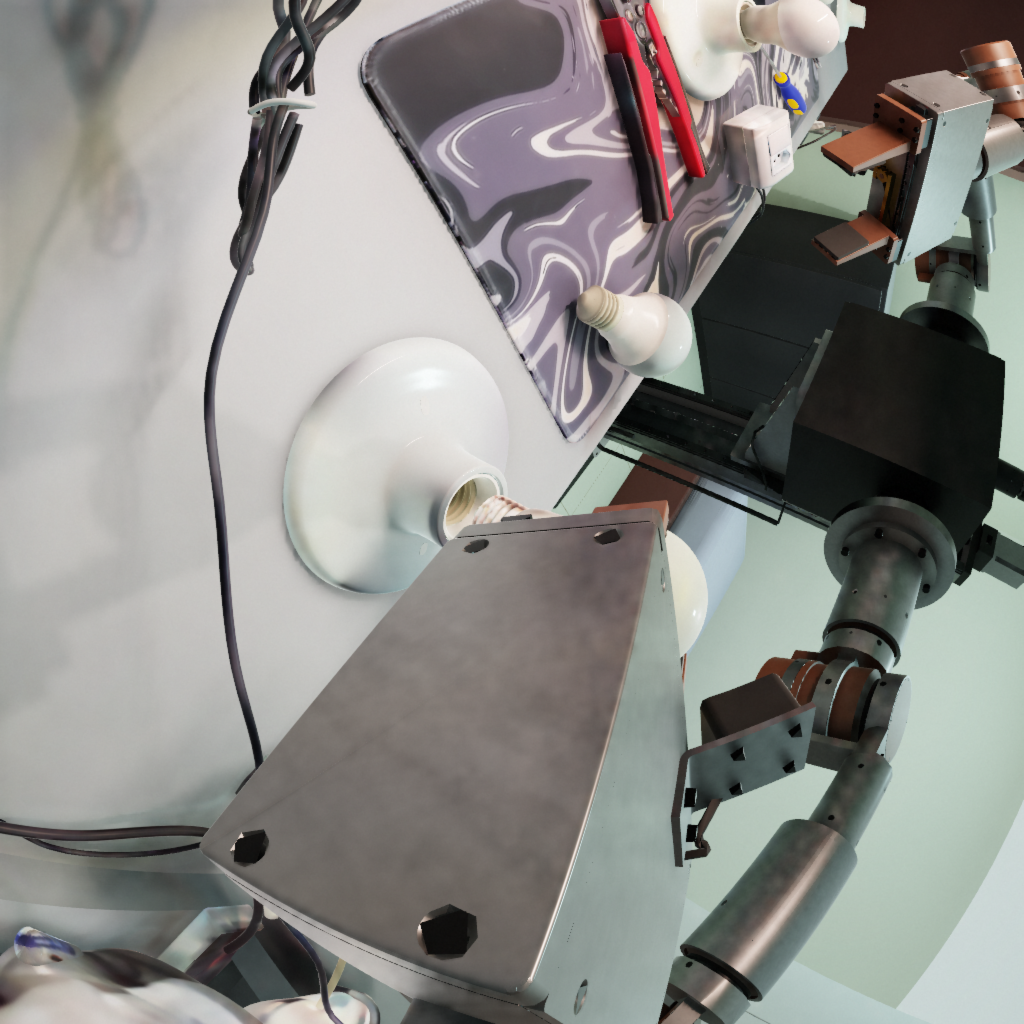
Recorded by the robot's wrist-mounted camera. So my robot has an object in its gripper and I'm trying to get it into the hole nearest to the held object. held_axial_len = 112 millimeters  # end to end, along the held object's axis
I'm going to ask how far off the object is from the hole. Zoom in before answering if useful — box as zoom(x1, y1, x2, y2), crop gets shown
zoom(390, 460, 530, 600)
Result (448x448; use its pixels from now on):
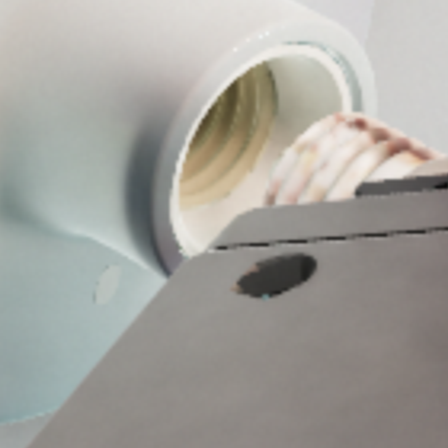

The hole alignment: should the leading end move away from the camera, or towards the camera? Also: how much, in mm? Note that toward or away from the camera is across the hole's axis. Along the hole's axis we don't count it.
0 mm

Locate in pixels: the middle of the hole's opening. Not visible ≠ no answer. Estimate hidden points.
(271, 164)

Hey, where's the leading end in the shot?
(285, 172)

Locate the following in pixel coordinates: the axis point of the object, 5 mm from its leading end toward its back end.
(309, 186)

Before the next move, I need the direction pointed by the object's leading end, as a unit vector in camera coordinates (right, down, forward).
[-0.74, -0.40, 0.55]

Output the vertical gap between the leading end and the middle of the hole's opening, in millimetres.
3

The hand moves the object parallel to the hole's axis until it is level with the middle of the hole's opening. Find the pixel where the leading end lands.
(272, 164)
